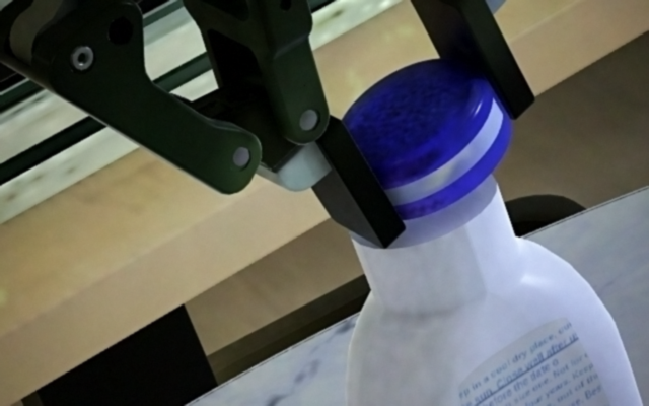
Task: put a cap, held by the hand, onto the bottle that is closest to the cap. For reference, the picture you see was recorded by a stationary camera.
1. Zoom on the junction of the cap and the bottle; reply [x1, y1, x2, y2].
[210, 0, 600, 390]
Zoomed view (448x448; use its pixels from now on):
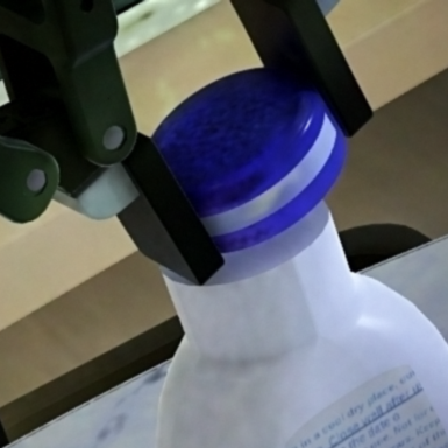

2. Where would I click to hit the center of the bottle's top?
(243,236)

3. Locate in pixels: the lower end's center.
(258,184)

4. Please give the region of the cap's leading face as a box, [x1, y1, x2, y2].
[171, 116, 347, 255]

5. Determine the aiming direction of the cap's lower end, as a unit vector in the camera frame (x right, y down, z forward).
[0.47, 0.70, 0.53]

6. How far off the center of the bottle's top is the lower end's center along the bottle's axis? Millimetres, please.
8.2 mm

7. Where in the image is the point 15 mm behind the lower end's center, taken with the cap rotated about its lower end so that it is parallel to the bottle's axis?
(235,120)

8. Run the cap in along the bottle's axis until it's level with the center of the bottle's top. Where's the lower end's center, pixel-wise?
(270,219)

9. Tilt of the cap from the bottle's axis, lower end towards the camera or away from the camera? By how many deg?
Away, 8°

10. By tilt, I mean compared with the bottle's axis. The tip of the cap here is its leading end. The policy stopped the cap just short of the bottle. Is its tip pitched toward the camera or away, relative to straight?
Its tip is pitched away from the camera.

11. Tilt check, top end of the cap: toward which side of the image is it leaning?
Left

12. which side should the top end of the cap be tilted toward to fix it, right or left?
right

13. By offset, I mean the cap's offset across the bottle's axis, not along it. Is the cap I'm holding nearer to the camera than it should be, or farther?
It's farther than it should be.
